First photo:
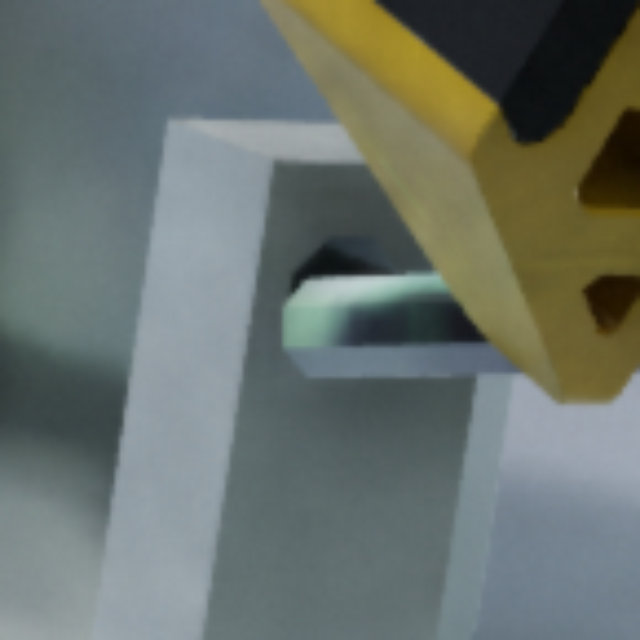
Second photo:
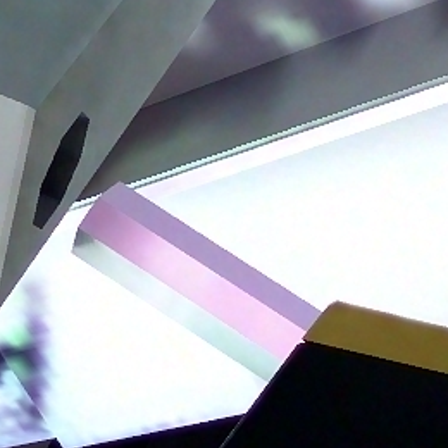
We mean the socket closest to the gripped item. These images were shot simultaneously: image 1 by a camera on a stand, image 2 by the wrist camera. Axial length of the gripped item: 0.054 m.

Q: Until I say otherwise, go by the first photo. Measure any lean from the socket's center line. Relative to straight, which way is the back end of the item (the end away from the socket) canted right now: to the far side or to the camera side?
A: Camera side

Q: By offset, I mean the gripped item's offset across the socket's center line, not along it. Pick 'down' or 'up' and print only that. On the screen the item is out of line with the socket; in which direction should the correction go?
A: up

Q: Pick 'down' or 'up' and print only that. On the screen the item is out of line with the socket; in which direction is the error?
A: down

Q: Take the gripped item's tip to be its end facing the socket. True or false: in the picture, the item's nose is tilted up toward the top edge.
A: False

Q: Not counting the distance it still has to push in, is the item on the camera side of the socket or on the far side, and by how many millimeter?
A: On the camera side, 4.0 mm.

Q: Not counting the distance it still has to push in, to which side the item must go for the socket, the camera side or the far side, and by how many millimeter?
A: To the far side, 4.0 mm.

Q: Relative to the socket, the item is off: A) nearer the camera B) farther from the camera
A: A
